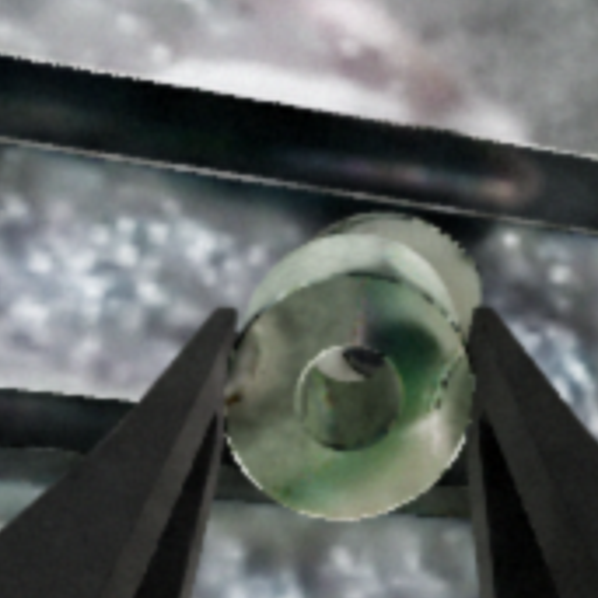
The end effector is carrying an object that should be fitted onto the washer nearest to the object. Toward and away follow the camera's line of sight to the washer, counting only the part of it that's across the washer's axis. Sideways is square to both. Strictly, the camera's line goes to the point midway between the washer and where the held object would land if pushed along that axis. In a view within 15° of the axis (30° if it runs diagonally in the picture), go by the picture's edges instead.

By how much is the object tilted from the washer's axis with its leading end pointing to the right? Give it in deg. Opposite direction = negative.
8.7
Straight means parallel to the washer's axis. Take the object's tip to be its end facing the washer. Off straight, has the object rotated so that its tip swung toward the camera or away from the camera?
Toward the camera
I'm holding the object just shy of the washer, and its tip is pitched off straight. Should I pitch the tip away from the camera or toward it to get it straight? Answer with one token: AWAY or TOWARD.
AWAY
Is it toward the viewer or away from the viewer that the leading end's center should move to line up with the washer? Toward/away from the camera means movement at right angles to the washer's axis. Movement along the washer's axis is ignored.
Away
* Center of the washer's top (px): (385, 332)
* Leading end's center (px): (350, 338)
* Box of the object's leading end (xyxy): [241, 232, 457, 442]
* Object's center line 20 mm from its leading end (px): (349, 396)
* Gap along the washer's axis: 8.8 mm
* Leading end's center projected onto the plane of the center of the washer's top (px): (346, 324)
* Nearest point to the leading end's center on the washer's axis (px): (391, 346)
